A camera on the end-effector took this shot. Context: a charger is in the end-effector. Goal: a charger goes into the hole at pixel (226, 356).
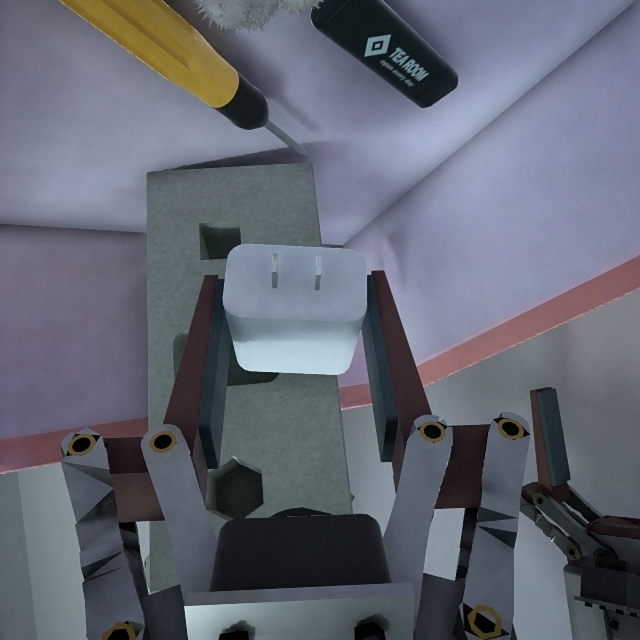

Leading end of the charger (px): [294, 342]
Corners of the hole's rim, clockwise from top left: [172, 330], [276, 322], [281, 381], [174, 391]
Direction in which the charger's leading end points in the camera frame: [-0.05, 0.41, 0.91]
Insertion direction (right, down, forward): [-0.06, 0.32, 0.95]
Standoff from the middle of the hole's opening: 23 mm
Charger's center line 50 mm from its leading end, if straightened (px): [297, 295]
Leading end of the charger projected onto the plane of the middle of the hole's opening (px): [294, 358]

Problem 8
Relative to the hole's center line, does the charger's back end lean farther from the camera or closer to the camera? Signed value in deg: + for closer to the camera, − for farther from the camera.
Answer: -5

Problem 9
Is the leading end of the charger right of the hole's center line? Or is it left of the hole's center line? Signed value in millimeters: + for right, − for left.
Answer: 28

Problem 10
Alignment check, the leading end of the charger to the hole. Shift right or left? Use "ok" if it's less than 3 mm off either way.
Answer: Left

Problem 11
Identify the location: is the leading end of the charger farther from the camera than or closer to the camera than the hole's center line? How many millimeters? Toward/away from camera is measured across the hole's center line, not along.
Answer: Closer, 6 mm

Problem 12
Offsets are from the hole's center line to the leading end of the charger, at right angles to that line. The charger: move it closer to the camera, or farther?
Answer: Farther

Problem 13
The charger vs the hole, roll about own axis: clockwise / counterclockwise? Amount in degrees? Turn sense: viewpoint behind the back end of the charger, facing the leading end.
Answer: Clockwise, 8 degrees

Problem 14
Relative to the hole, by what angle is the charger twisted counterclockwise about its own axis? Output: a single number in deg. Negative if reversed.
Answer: -8

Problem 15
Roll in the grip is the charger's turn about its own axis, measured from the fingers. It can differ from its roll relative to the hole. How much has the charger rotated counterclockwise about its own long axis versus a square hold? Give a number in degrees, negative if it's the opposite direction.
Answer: -4
